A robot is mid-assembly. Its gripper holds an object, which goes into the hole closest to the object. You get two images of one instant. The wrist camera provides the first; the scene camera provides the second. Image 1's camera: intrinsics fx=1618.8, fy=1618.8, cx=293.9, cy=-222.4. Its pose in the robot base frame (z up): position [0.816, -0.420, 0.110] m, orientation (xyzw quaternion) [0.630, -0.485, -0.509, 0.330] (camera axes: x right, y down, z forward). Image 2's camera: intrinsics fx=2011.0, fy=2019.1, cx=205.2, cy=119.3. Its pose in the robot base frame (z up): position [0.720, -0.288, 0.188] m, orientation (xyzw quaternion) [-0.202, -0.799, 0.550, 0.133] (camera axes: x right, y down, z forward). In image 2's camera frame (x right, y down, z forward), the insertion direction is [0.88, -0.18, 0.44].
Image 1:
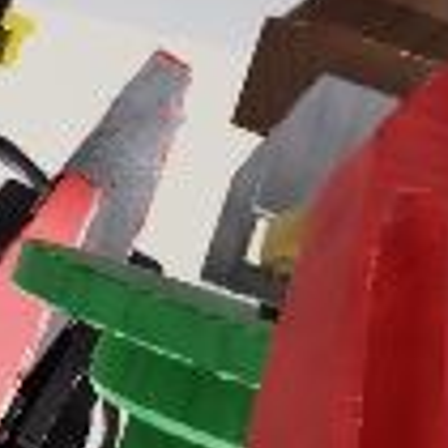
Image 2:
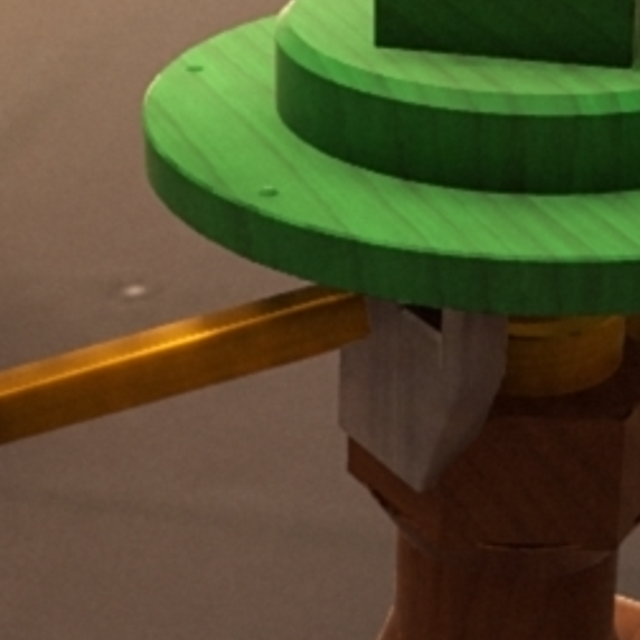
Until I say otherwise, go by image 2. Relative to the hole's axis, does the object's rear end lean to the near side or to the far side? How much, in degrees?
Far side, 18.5 degrees
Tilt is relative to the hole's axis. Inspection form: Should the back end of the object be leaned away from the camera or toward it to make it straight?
The back end should be leaned 18.5° toward the camera.
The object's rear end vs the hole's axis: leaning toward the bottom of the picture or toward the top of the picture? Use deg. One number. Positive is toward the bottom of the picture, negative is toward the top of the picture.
+1.3
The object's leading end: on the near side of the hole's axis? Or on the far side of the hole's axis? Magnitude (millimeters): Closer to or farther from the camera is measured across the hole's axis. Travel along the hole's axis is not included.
Far side, 0.4 mm
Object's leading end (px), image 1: (275, 246)
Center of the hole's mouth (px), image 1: (271, 246)
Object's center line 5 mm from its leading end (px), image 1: (289, 242)
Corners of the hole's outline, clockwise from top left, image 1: (255, 211), (305, 229), (288, 281), (237, 263)
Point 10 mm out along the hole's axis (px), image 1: (271, 246)
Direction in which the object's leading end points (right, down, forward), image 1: [-0.32, 0.34, 0.88]
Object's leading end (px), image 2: (365, 306)
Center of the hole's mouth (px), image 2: (420, 293)
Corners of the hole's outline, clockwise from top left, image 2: (402, 250), (440, 275), (438, 337), (400, 310)
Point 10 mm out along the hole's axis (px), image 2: (322, 318)
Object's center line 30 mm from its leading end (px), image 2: (29, 400)
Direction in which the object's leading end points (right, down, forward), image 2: [0.96, -0.25, 0.13]
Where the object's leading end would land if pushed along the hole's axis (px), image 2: (417, 292)
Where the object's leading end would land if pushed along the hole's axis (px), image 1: (275, 246)
